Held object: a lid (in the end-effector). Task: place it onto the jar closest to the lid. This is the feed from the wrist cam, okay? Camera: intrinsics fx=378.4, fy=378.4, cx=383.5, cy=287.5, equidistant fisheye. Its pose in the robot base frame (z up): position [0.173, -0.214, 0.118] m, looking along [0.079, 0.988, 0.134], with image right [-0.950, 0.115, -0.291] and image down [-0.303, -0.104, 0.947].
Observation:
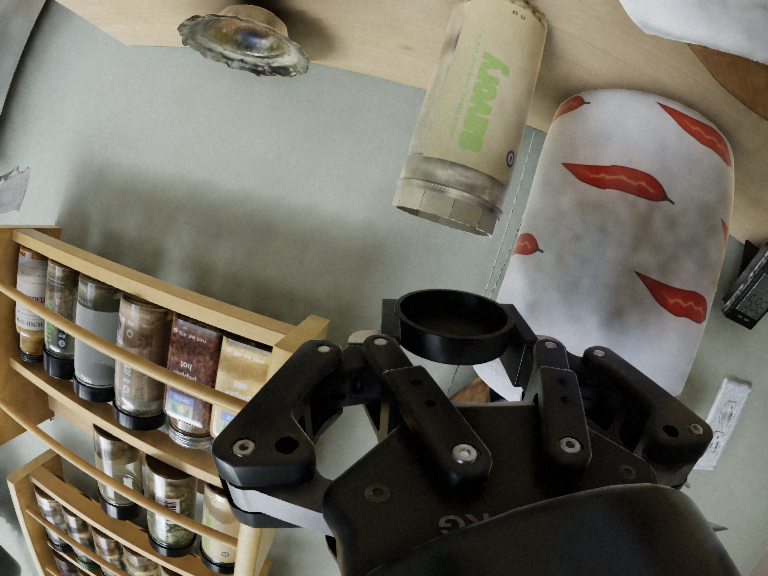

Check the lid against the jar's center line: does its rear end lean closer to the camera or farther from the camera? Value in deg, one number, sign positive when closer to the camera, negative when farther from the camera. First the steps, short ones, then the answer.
Leading end at (454, 310)
10 mm back along its center line: (451, 331)
If it were straight, that would be at (446, 332)
The difference has a component of 1.2 px farther from the camera
At about 0.47 px/mm, that's 1.2 / 0.47 = 2.6 mm
Its rear end leans asin(2.6 / 10) = 15° that way, so its leading end points closer to the camera
Answer: -15
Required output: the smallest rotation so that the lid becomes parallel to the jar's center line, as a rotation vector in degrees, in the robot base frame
[14, 12, 0]
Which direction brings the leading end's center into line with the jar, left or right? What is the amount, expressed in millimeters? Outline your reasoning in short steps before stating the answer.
Leading end at (454, 310), jar at (442, 221)
Gap along the axis ≈ 33.6 mm
Pushed straight on, it lands at (479, 232)
Its miss has a component of 38.3 px right
Scale that way ≈ 2.42 px/mm
Offset = 38.3 / 2.42 = 15.8 mm
Answer: Left, 15.8 mm
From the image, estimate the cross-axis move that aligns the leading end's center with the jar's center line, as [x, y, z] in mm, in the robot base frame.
[15.7, 1.6, 0.0]
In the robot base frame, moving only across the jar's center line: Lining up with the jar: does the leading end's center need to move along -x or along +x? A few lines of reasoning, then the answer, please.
Move right ≈ -15.8 mm, along [-1.00, -0.07, 0.00]
Move farther from the camera ≈ 0.5 mm, along [-0.07, 1.00, 0.00]
x: -15.8 × -1.0 + 0.5 × -0.07 = 15.8 mm
Answer: +x
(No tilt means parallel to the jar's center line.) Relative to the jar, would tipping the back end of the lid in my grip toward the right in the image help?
No
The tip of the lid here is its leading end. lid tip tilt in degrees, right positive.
-10
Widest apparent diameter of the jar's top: 105 px
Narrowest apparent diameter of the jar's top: 9 px
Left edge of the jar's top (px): (392, 206)
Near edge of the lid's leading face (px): (452, 337)
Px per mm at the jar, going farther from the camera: 0.2
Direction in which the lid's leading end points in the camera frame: [0.06, -0.93, -0.35]
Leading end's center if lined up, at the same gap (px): (418, 298)
